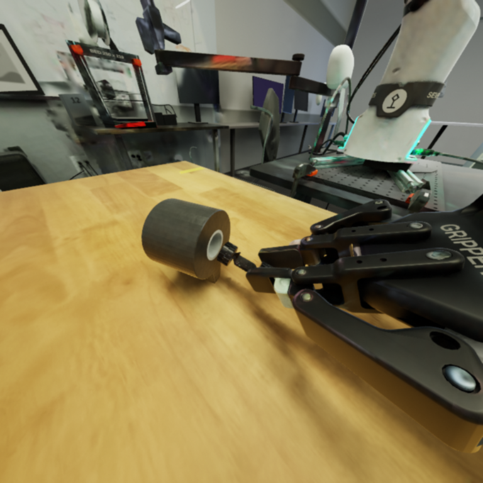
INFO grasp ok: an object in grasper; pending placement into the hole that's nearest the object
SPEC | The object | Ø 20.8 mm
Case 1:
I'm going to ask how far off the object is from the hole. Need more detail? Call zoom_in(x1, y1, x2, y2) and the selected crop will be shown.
zoom_in(180, 200, 280, 300)
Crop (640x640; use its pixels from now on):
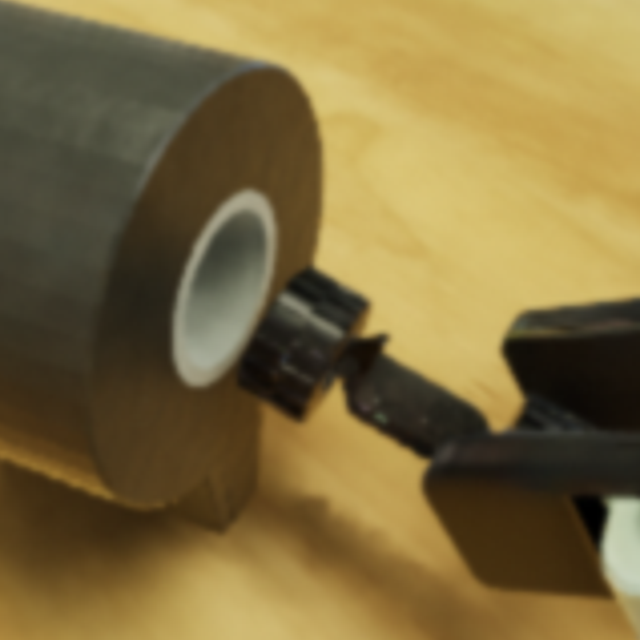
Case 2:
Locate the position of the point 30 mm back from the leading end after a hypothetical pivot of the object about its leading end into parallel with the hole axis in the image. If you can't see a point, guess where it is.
(464, 386)
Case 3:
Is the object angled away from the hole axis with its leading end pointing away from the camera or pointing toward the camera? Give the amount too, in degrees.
toward, 9°
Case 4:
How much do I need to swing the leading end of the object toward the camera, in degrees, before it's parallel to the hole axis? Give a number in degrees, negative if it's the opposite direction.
-9
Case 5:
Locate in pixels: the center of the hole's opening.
(228, 289)
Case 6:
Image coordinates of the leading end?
(272, 325)
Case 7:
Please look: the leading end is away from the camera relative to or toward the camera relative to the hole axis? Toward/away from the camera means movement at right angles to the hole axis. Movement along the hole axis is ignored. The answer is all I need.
away
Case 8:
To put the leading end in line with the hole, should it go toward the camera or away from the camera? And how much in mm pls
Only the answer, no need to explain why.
toward, 5.8 mm
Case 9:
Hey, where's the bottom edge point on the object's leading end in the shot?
(237, 386)
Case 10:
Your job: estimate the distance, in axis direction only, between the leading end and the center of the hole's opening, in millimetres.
6.0 mm
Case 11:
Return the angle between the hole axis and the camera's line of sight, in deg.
66°
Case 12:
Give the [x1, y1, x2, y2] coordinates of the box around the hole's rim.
[184, 209, 267, 368]
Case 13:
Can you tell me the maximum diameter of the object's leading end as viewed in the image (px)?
141 px
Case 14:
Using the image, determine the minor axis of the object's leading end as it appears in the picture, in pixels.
28 px
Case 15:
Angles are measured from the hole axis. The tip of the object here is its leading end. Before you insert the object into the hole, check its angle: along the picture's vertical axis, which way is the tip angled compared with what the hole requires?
Up
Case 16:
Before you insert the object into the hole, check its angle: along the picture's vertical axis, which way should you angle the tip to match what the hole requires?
Down
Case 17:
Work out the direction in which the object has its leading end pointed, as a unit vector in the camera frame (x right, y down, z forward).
[-0.87, -0.49, 0.12]
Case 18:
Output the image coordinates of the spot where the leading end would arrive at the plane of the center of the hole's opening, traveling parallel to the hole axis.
(237, 313)
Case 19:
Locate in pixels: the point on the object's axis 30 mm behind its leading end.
(450, 427)
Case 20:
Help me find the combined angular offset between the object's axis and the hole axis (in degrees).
15°
